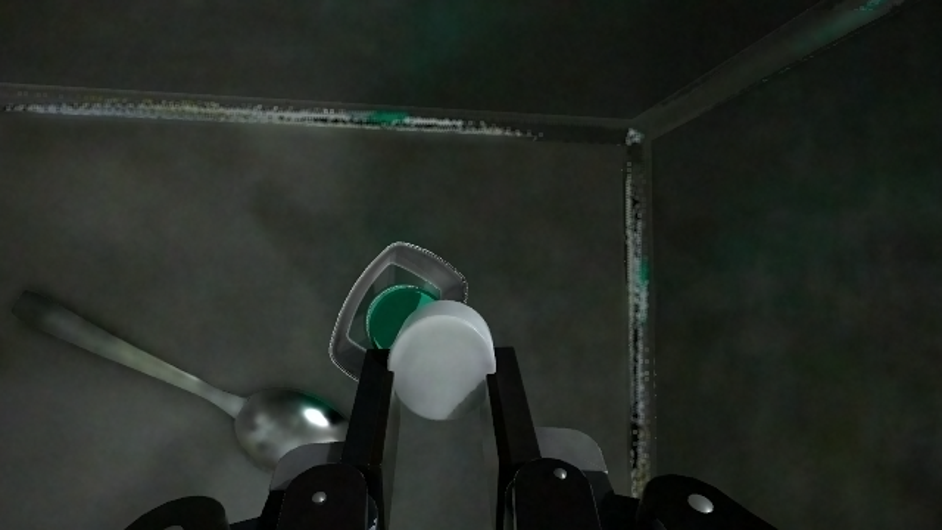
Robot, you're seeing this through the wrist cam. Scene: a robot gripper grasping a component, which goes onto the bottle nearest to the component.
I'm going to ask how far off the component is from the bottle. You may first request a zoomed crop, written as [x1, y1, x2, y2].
[270, 220, 520, 470]
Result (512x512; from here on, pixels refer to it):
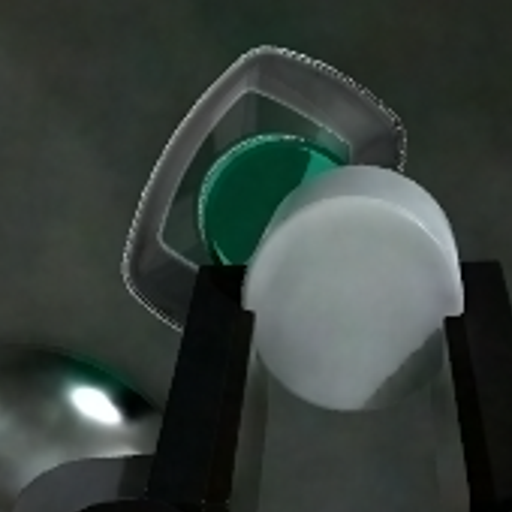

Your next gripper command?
Swing the component's rear end 11 degrees right and 8 degrees toward the top of the picture, pivoting on its leading end. Move the component 8 mm left and 4 mm toward the top of the picture. Then slide it straight on.

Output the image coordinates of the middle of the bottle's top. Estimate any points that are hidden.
(287, 221)

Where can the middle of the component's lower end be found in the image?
(359, 261)

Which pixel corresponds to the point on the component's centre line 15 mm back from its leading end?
(353, 298)

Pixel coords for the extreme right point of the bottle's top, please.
(369, 219)

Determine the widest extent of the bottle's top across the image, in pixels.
168 px

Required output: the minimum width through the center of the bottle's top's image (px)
161 px

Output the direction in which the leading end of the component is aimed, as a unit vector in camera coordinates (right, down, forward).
[-0.01, -0.11, 0.99]

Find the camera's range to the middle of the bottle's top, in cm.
13.6 cm

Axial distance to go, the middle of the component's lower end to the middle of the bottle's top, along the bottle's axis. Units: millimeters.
Can't tell exactly from nearly end-on: probably 0 to 11 mm. A look from the side would settle it.

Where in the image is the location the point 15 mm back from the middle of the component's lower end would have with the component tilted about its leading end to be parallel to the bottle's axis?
(381, 278)

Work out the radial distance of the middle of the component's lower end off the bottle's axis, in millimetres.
9 mm
